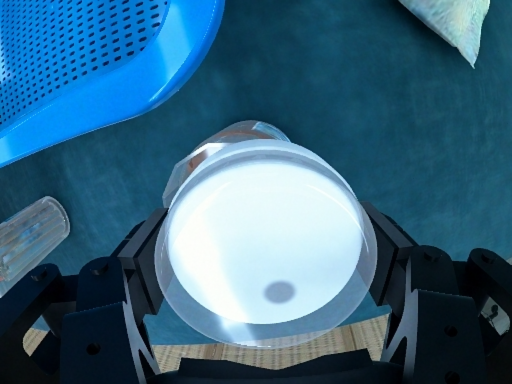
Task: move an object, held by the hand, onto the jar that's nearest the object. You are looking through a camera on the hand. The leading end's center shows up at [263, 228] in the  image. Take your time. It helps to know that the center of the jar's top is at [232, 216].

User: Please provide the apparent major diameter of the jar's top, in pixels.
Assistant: 147

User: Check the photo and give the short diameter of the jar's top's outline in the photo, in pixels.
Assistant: 130

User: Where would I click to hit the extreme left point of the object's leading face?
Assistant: [177, 209]

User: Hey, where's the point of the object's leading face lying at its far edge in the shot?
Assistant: [245, 292]

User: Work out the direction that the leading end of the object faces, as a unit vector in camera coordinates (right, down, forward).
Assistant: [-0.01, -0.34, 0.94]

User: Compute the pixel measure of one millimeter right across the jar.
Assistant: 2.5

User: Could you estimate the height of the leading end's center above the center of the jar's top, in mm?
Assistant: 5.0

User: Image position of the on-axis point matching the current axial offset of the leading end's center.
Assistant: [230, 222]

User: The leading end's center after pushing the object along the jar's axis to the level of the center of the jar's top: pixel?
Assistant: [264, 222]

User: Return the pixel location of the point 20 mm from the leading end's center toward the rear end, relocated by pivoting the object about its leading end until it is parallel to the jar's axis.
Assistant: [260, 258]

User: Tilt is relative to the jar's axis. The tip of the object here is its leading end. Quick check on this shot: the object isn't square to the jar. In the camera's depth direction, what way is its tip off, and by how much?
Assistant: Away from the camera, 2°

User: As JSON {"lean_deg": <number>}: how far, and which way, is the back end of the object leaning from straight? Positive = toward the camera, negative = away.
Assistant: {"lean_deg": 2}

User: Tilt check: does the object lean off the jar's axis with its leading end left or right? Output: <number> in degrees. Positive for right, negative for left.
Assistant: -5

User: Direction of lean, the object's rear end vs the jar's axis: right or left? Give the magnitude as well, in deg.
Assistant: 5° right
